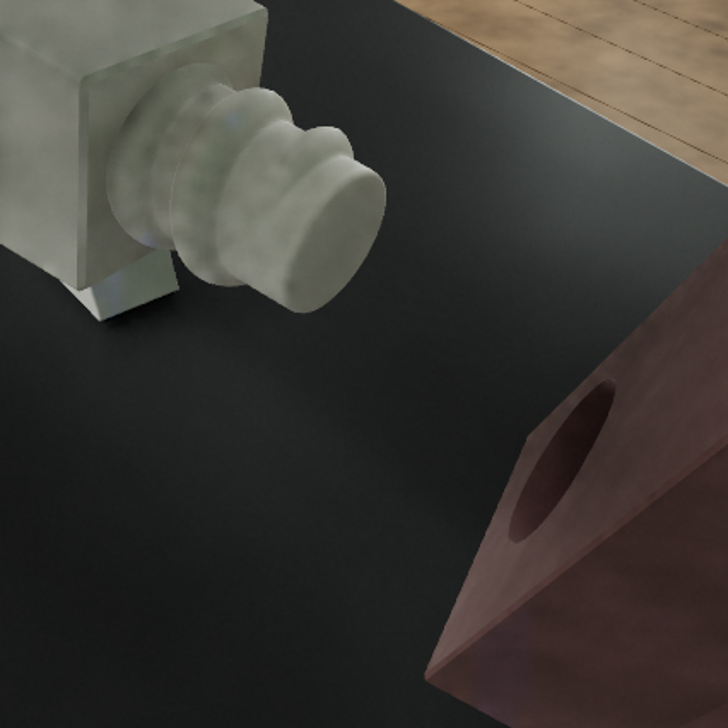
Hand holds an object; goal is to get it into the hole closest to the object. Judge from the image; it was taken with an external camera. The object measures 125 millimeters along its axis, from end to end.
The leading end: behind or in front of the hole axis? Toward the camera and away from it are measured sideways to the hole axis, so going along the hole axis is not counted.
in front
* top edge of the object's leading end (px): (382, 176)

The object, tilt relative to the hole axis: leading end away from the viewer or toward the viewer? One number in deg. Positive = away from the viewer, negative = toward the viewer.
-21
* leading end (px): (339, 244)
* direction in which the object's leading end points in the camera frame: [0.86, 0.50, -0.10]
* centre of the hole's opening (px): (561, 459)
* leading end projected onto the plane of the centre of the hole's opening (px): (598, 411)
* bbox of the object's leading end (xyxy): [287, 173, 388, 315]

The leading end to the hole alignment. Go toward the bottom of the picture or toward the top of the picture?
down

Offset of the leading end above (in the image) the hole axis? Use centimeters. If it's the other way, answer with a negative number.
0.82
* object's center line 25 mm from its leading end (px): (178, 150)
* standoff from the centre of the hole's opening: 3.99 cm
